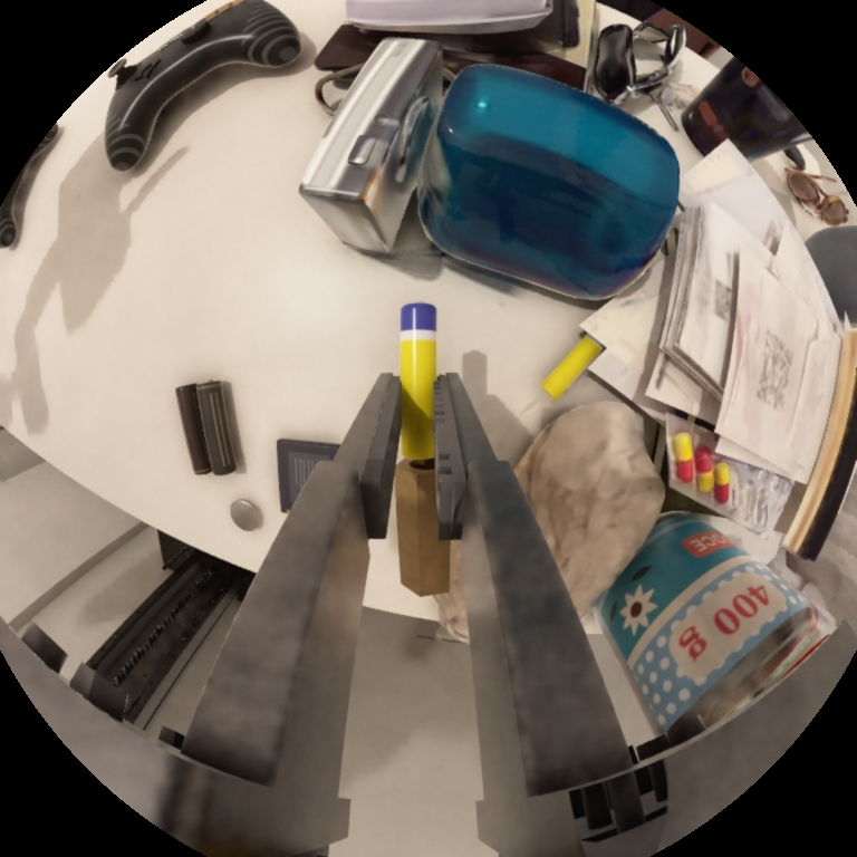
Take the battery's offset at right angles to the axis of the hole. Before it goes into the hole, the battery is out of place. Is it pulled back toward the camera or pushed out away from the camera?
Pulled back
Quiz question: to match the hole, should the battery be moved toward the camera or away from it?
Away from it
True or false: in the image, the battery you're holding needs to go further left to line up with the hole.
False
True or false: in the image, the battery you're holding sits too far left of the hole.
True
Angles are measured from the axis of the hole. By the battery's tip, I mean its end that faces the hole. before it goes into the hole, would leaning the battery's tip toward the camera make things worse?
yes
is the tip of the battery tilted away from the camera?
no
